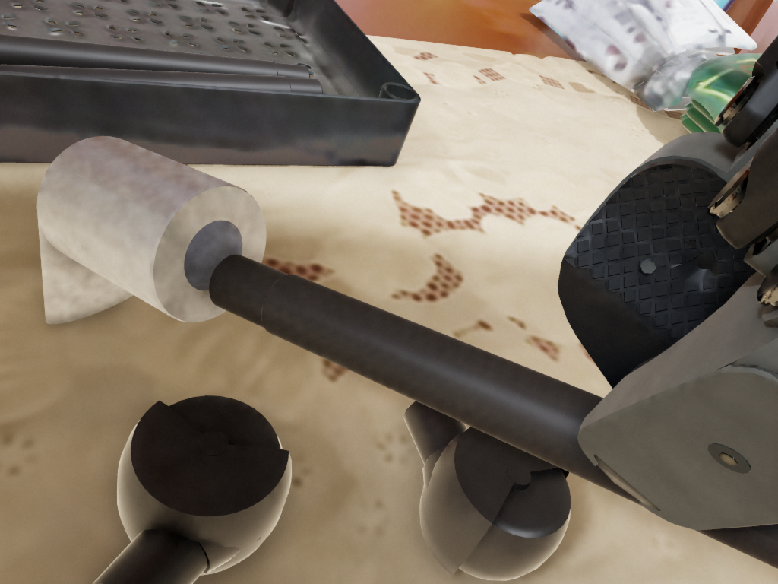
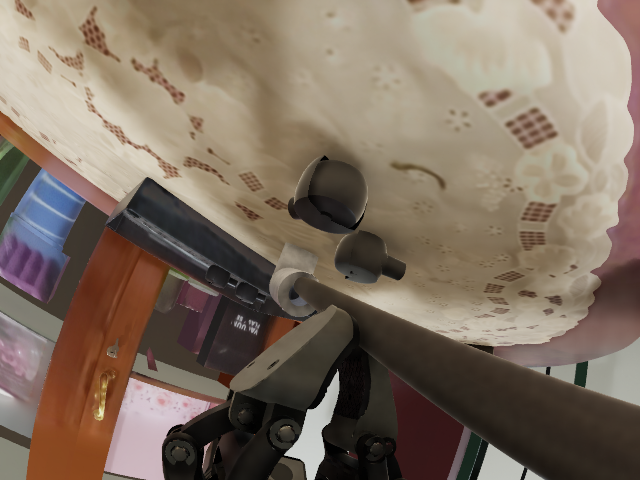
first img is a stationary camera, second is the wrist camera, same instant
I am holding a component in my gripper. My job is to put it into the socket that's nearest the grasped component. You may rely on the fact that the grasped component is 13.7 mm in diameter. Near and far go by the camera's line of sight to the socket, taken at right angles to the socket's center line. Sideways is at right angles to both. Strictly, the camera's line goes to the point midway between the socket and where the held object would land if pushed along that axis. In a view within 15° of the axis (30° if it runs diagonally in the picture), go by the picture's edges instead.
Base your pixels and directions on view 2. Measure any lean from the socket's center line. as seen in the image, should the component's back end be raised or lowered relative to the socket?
it should be raised.
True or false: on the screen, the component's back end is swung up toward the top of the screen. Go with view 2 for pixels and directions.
False
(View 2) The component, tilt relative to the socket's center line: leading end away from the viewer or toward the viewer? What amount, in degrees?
3° away
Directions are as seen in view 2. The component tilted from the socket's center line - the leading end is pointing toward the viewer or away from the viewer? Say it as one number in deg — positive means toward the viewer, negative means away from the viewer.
-3
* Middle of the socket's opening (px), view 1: (214, 255)
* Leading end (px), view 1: (228, 280)
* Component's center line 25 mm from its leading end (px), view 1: (314, 317)
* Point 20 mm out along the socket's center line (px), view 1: (279, 288)
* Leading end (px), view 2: (302, 285)
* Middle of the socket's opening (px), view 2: (300, 294)
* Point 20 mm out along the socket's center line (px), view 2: (307, 298)
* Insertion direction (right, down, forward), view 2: [-0.30, 0.03, 0.95]
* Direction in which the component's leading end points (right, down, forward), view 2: [-0.24, 0.03, 0.97]
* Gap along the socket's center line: 2 mm
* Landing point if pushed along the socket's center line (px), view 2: (301, 285)
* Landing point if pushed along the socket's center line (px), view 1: (221, 277)
